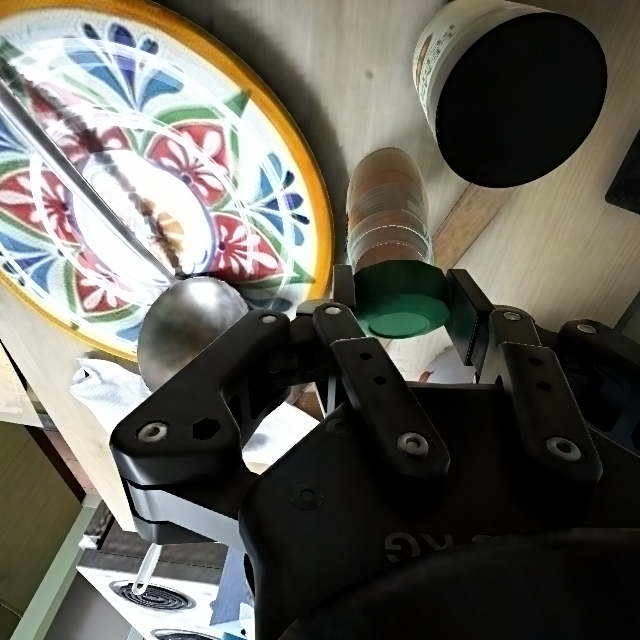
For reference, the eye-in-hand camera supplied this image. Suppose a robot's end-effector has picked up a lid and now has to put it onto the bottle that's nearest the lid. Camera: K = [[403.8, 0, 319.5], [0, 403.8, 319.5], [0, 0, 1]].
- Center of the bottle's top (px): [390, 275]
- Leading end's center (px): [395, 287]
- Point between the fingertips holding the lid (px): [395, 288]
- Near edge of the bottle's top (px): [388, 239]
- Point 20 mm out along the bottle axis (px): [391, 304]
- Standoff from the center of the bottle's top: 9.1 mm
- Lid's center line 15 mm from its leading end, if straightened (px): [396, 310]
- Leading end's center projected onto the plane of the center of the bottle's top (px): [394, 275]
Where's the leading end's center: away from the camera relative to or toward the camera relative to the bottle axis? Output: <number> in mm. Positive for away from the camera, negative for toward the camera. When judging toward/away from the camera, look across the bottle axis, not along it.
-0.1
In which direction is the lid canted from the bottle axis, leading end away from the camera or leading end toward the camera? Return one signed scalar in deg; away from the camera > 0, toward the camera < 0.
-24
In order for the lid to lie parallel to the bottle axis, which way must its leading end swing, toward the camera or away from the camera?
Away
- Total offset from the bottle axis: 1.8 mm
